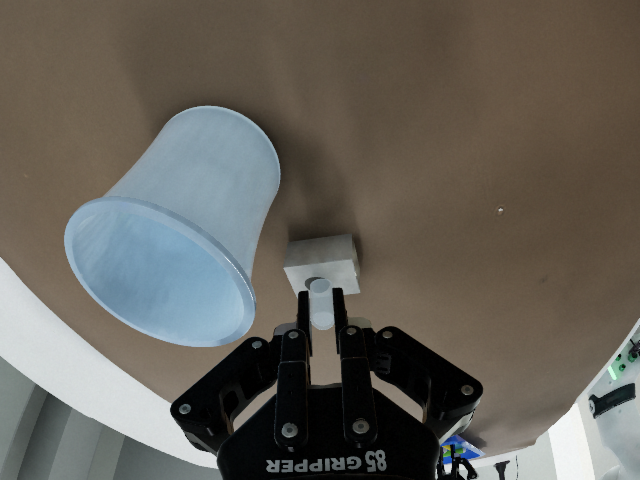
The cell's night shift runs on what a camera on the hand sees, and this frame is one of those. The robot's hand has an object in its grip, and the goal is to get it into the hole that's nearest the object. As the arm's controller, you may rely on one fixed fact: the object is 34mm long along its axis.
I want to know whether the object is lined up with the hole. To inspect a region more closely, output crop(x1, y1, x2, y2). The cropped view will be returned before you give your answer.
crop(270, 270, 380, 380)
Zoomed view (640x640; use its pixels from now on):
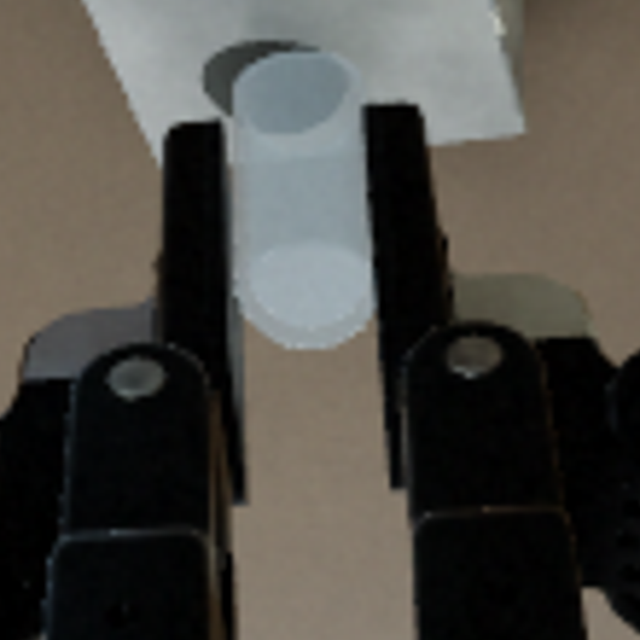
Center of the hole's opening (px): (275,87)
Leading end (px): (300,102)
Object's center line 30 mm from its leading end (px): (309,271)
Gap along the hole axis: 3 mm
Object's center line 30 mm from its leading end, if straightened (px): (283,317)
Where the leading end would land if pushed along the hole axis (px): (302,83)
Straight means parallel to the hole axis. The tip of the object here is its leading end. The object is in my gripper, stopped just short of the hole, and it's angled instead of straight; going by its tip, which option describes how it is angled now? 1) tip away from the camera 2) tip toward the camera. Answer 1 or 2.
1
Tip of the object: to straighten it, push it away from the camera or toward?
Toward
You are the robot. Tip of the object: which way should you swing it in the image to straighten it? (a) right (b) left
a
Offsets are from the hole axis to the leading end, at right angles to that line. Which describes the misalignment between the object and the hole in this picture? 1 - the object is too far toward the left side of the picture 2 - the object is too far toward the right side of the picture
2
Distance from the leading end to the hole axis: 3 mm
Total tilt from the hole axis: 15 deg
